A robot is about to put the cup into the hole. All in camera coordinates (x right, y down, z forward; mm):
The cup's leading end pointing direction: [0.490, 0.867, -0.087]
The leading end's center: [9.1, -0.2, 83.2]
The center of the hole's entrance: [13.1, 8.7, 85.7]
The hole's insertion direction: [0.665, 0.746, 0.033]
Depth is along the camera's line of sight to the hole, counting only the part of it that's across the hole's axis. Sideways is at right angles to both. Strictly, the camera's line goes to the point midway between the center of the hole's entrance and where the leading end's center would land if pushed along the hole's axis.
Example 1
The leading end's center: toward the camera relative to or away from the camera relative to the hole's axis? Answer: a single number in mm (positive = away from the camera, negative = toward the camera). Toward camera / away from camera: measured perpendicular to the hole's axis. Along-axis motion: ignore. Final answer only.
-2.0

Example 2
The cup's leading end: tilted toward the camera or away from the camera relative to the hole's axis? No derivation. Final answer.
toward

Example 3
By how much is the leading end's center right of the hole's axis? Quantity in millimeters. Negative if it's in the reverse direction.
3.1

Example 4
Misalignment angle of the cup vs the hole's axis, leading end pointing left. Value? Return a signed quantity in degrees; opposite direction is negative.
11.7
